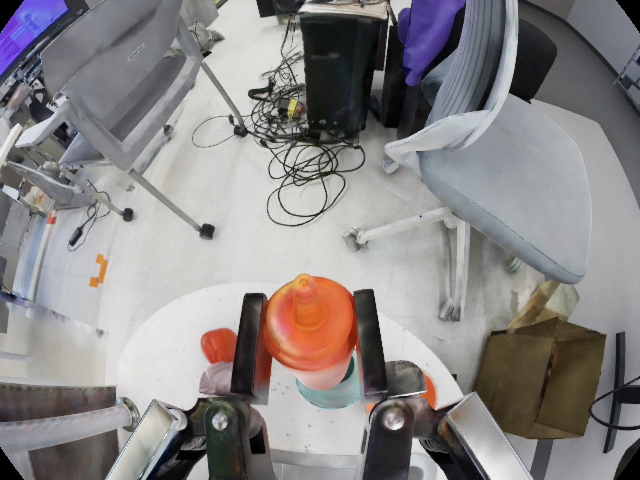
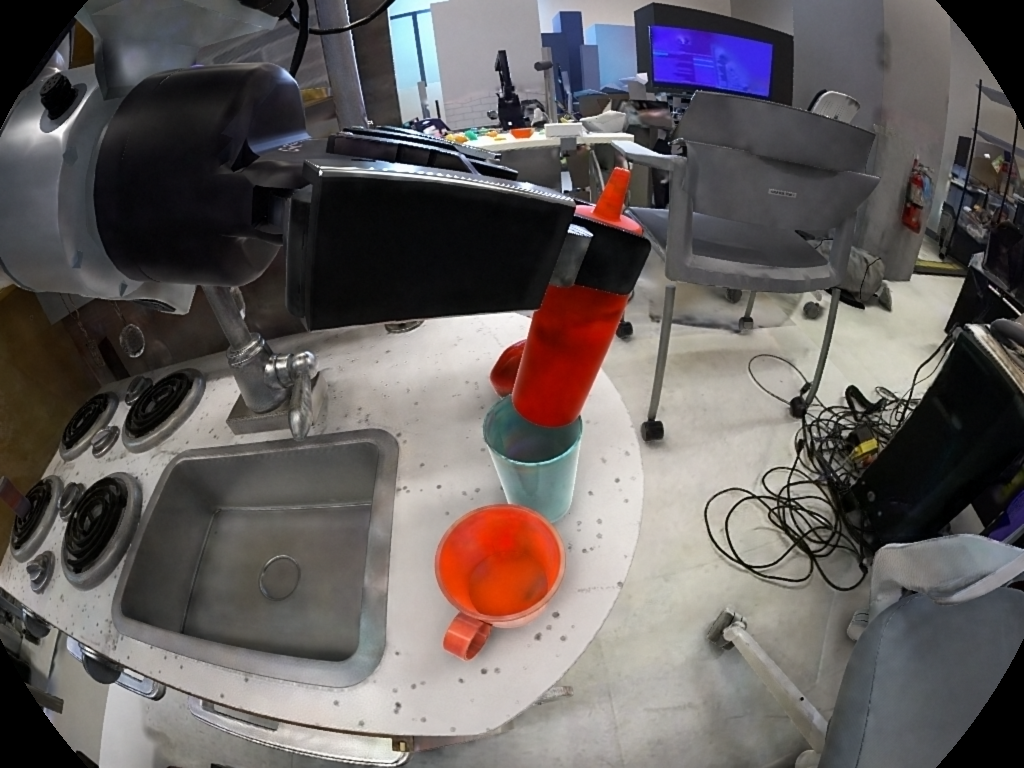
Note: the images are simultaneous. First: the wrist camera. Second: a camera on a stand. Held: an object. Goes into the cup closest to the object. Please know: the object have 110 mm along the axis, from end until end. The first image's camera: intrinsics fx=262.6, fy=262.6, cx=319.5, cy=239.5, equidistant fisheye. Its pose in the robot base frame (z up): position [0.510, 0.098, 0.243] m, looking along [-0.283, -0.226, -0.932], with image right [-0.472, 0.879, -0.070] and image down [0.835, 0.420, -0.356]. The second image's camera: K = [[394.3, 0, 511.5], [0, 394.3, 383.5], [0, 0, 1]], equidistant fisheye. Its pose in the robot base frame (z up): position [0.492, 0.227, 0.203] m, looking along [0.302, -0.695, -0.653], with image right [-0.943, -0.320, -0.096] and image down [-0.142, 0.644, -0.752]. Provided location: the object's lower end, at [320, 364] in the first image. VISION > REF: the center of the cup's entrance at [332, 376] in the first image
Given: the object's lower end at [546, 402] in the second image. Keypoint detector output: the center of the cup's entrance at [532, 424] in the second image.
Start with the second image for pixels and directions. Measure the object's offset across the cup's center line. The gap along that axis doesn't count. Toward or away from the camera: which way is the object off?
Away from the camera

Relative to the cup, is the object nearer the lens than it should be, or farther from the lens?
Farther

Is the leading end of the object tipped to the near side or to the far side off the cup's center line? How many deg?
1° to the far side

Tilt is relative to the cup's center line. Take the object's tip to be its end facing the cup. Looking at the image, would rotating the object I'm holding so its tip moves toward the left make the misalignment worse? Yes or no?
Yes

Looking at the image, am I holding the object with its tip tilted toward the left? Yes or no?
Yes

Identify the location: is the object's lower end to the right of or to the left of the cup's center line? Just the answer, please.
Right

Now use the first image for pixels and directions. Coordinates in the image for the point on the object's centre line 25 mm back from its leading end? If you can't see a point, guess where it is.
[319, 359]

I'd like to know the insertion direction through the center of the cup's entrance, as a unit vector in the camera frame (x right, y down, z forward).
[0.07, 0.36, 0.93]

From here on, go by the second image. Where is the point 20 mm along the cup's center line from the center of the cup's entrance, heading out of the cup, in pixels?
[529, 393]

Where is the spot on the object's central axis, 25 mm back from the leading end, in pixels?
[556, 361]

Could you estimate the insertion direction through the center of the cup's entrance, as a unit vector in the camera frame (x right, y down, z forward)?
[0.10, 0.75, 0.65]

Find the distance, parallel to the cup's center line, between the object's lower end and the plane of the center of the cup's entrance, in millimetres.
6 mm

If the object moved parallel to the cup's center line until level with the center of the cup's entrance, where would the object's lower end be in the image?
[546, 410]

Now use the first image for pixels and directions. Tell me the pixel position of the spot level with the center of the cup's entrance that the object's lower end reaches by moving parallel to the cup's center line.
[321, 363]

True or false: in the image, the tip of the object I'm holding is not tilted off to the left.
False

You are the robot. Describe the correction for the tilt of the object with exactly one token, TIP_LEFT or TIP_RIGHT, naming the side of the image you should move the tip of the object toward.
TIP_RIGHT
